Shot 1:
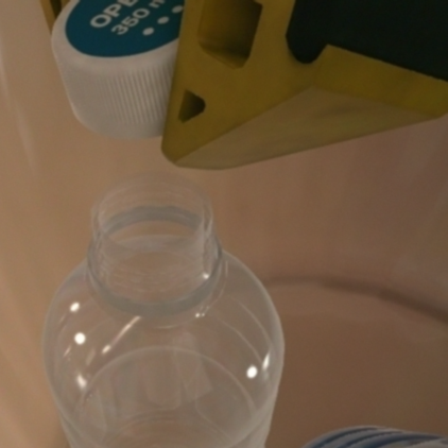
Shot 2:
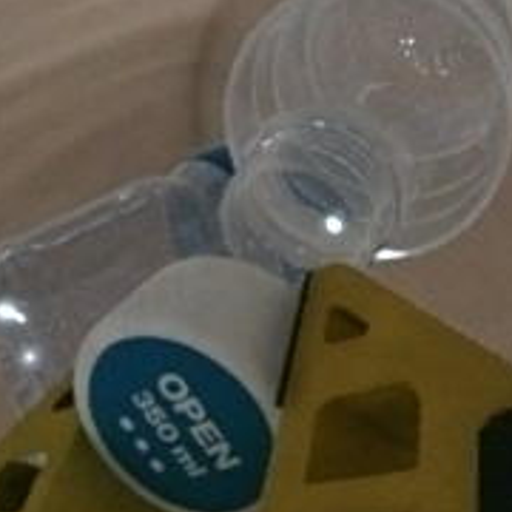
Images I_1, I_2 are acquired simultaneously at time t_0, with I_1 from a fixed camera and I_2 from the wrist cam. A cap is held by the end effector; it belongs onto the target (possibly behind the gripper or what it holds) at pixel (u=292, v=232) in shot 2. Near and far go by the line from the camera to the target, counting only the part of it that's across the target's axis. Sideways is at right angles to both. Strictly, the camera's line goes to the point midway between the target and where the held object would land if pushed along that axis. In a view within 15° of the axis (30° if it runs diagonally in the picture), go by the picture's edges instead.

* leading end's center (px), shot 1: (152, 80)
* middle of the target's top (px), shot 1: (150, 211)
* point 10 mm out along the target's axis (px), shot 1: (148, 176)
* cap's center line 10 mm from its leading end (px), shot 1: (141, 33)
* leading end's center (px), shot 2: (232, 366)
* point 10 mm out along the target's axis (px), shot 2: (270, 265)
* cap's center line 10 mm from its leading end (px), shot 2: (196, 408)
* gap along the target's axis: 30.8 mm
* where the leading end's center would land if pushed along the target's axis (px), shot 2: (307, 245)
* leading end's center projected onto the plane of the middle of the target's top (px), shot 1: (158, 201)
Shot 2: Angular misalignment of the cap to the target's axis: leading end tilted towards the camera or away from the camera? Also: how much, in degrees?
away, 6°
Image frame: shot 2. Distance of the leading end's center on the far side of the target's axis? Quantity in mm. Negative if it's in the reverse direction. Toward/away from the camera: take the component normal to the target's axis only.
0.6
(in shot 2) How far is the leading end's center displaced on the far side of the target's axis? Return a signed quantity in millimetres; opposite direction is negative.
0.6
